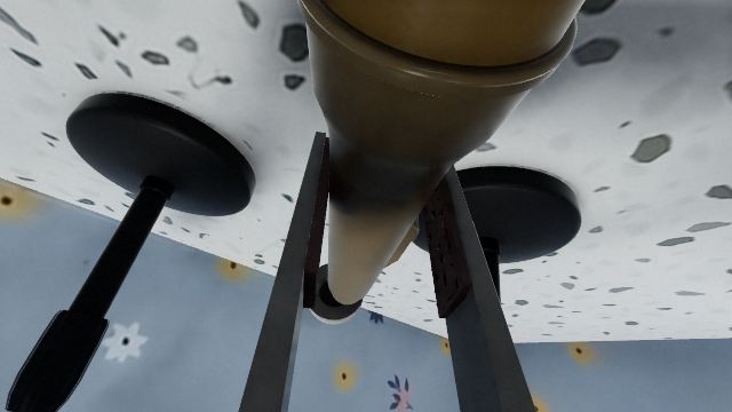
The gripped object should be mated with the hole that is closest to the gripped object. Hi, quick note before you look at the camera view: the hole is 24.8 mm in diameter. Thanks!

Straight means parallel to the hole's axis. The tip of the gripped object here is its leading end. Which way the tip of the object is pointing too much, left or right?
It points too much to the left.

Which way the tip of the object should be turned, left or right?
It should be turned to the right.

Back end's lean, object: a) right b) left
a

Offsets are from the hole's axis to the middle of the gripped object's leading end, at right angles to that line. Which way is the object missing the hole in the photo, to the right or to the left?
It's missing it to the right.

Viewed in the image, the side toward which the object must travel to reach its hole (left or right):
Left

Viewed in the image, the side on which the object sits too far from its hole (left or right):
Right

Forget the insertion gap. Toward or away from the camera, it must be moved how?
Away from the camera

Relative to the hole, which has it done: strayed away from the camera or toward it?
toward

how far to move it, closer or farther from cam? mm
farther, 2.7 mm
